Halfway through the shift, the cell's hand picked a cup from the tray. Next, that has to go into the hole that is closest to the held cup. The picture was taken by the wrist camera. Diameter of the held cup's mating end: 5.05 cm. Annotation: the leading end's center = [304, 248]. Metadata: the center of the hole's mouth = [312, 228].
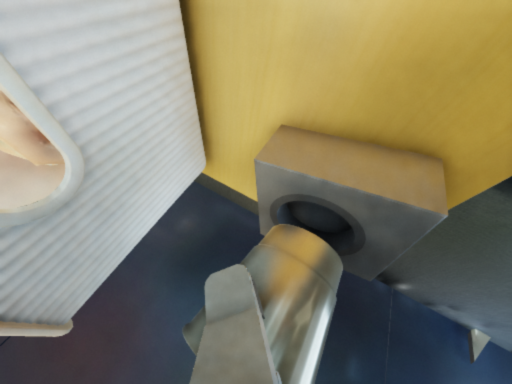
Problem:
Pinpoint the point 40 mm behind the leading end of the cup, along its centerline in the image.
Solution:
[271, 309]
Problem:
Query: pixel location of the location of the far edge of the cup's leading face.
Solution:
[299, 261]
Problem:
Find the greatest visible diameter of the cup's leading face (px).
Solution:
81 px
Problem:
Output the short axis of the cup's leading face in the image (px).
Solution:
32 px
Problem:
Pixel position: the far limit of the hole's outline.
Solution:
[305, 244]
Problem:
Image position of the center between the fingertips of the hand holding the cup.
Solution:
[252, 303]
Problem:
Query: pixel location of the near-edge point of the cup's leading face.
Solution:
[311, 231]
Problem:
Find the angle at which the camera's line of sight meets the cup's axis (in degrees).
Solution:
66°
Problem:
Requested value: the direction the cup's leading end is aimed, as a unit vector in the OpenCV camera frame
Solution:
[0.56, -0.67, 0.49]
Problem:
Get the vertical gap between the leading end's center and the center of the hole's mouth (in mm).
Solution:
16.2 mm
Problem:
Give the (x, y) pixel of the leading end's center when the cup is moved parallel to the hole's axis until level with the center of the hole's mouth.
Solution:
[312, 228]
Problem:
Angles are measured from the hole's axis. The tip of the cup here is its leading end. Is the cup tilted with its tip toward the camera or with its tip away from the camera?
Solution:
It's tilted 2° with its tip toward the camera.
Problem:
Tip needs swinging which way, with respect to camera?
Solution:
Away from the camera.
